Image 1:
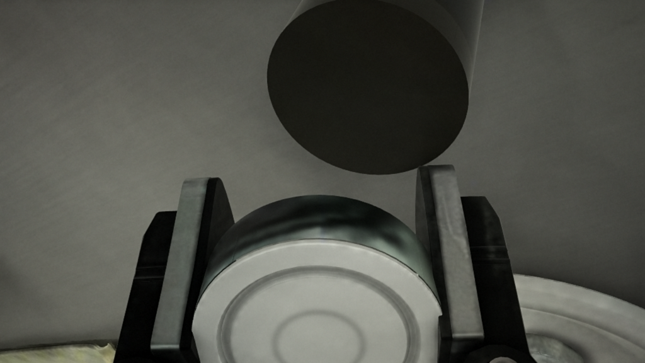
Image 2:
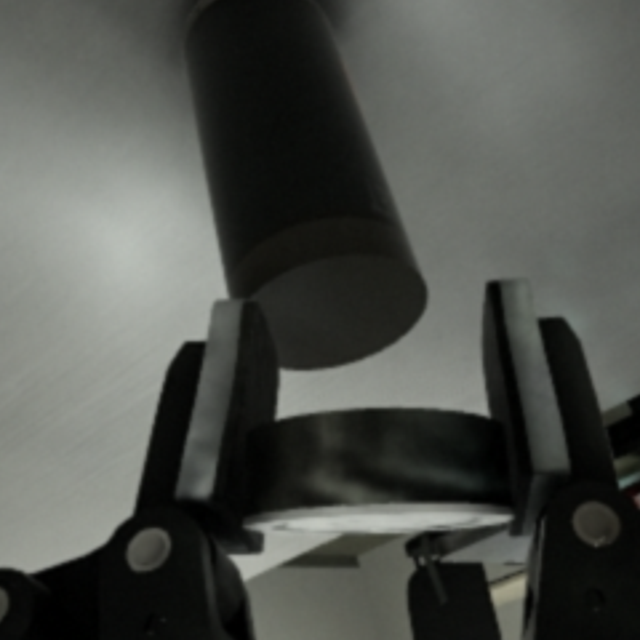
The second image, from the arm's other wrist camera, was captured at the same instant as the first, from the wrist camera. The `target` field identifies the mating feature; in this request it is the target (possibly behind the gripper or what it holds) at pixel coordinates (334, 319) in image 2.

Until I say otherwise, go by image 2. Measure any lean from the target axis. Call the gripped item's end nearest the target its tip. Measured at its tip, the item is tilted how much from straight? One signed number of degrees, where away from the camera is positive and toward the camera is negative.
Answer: -10°
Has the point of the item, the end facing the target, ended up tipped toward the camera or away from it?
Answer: Toward the camera
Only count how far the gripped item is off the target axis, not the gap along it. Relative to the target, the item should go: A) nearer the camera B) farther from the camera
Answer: B
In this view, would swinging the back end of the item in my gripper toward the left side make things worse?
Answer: Yes
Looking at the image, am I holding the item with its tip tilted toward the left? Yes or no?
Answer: No
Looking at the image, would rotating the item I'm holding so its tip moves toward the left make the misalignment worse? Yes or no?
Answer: No
